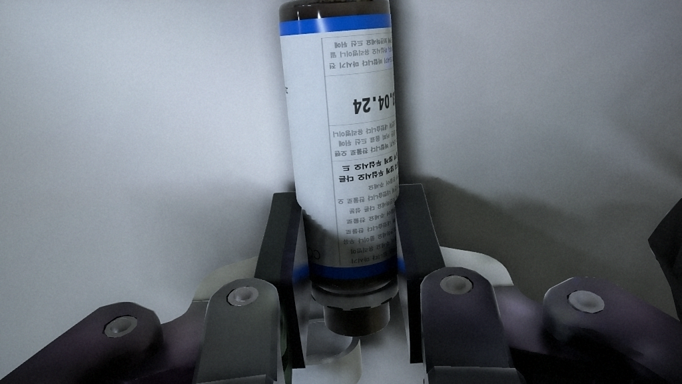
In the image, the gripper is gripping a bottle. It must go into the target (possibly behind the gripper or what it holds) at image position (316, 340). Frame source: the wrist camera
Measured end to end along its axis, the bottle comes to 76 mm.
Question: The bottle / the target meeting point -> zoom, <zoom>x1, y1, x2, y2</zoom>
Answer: <zoom>180, 4, 560, 384</zoom>
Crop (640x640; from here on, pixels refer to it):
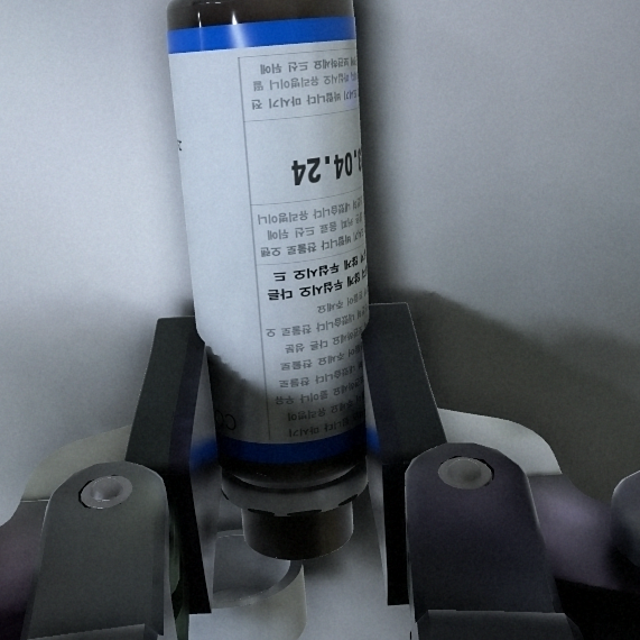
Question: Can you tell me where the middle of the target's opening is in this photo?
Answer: (230, 566)
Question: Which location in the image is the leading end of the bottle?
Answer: (298, 532)
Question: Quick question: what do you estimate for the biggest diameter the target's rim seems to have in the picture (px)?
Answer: 121
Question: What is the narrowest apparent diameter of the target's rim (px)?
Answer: 64
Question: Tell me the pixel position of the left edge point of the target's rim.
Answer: (170, 573)
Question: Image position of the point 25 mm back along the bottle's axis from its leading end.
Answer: (286, 374)
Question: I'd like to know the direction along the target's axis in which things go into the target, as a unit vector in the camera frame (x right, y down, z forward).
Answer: [0.10, 0.96, 0.27]
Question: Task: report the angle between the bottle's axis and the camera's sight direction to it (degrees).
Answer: 60
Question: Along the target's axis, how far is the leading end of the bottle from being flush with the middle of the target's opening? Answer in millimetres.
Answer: 3.5 mm
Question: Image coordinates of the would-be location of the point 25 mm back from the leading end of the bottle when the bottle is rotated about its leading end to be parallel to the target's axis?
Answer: (282, 374)
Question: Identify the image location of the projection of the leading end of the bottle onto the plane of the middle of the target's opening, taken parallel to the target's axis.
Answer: (300, 552)
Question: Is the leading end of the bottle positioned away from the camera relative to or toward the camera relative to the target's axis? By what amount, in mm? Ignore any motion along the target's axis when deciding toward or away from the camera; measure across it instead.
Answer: 1.2 mm away
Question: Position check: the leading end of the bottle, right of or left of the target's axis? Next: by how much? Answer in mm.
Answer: 10.7 mm right
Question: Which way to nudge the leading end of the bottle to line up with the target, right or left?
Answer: left
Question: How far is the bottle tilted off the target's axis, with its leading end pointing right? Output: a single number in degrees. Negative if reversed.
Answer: -1
